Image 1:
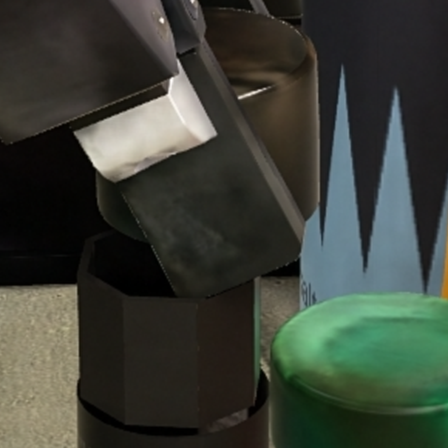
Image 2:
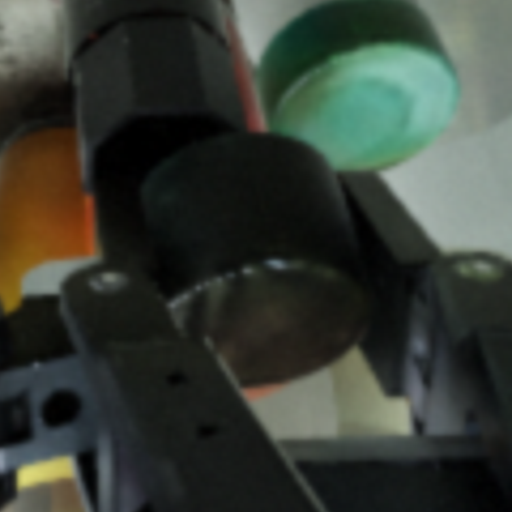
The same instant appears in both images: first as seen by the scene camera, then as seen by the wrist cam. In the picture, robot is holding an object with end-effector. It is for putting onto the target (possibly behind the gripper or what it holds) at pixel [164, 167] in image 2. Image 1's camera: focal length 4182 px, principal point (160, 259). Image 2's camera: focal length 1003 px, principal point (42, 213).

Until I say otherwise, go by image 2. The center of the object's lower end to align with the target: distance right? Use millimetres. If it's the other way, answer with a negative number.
-10.0

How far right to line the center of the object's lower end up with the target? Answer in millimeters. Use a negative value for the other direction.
-10.0

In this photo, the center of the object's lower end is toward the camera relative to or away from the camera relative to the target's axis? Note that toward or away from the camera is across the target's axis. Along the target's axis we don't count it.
away

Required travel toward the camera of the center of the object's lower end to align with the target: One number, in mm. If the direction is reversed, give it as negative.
+7.4

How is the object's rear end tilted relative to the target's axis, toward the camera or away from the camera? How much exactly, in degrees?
toward, 1°
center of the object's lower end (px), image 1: (208, 199)
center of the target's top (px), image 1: (169, 259)
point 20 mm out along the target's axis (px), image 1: (167, 142)
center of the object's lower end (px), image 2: (233, 205)
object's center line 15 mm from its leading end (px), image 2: (249, 276)
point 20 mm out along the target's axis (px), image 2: (179, 263)
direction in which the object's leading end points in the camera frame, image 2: [-0.03, -0.75, 0.67]
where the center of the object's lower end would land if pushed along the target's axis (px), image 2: (229, 185)
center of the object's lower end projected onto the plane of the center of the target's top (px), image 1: (208, 225)
